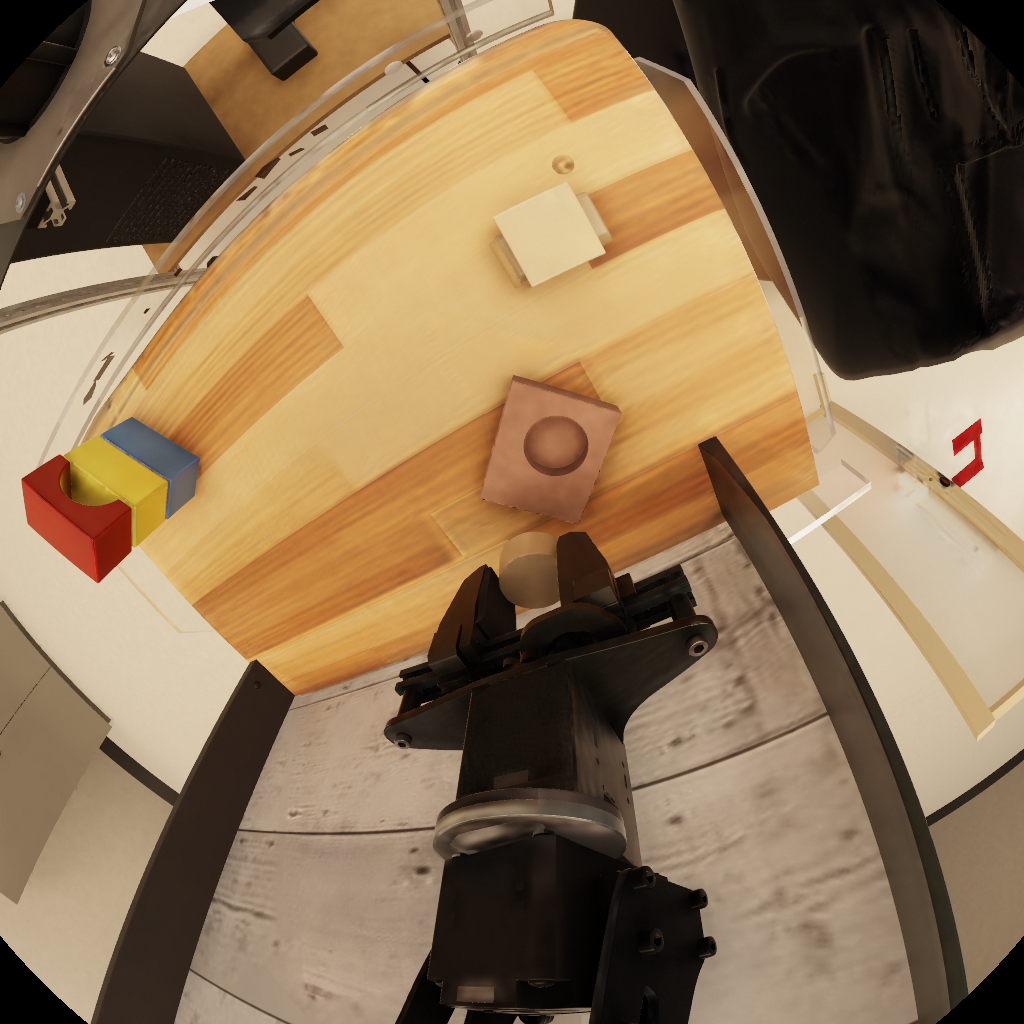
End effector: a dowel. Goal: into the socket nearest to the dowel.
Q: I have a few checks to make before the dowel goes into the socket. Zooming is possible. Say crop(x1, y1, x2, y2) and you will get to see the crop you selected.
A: crop(400, 350, 710, 660)
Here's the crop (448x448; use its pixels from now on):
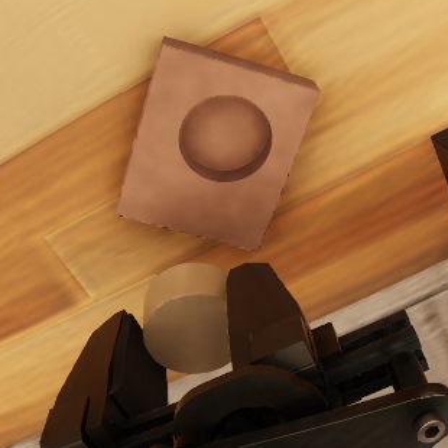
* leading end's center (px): (193, 302)
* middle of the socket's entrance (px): (225, 139)
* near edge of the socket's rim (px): (223, 94)
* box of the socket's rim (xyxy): [178, 94, 272, 182]
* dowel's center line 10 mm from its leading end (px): (194, 325)
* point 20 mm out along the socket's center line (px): (228, 167)
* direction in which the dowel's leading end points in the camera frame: [-0.01, -0.51, 0.86]
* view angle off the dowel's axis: 36.9°
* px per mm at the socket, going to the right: 3.4
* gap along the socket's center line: 33.9 mm
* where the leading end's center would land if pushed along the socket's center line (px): (193, 240)
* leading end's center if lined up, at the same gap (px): (231, 189)
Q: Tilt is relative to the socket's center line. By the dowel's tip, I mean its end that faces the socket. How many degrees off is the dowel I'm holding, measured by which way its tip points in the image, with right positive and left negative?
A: -2.9°
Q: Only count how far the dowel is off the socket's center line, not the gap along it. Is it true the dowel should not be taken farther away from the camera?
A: Yes
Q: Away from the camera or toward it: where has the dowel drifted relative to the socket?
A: Away from it
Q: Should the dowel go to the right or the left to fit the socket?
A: It should go to the right.
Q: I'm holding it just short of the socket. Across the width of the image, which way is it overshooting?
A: To the left.
